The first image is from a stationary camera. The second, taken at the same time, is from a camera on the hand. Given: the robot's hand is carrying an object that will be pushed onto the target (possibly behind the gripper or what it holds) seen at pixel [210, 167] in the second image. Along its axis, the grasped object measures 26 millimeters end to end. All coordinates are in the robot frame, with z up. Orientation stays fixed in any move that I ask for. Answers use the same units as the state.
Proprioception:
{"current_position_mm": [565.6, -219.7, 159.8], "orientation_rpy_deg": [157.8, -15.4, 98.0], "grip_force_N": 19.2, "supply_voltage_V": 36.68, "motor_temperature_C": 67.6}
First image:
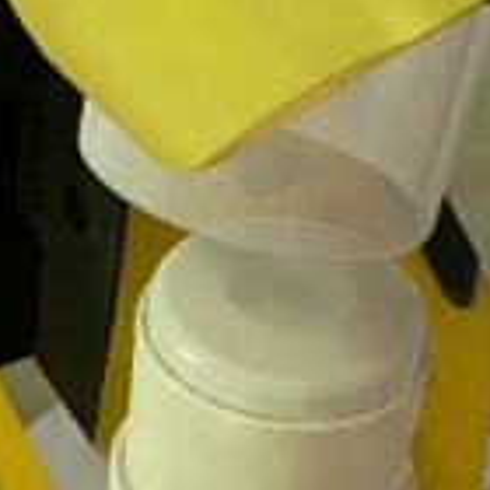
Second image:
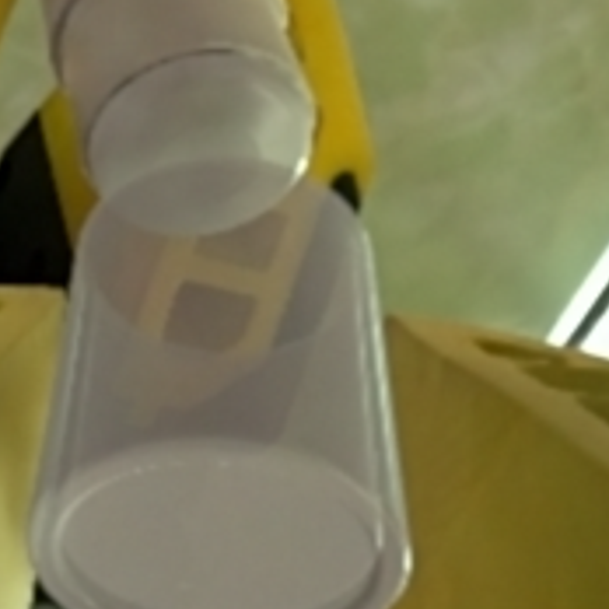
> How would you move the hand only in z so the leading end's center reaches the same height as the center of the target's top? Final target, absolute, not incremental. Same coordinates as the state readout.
[565.6, -219.7, 151.9]
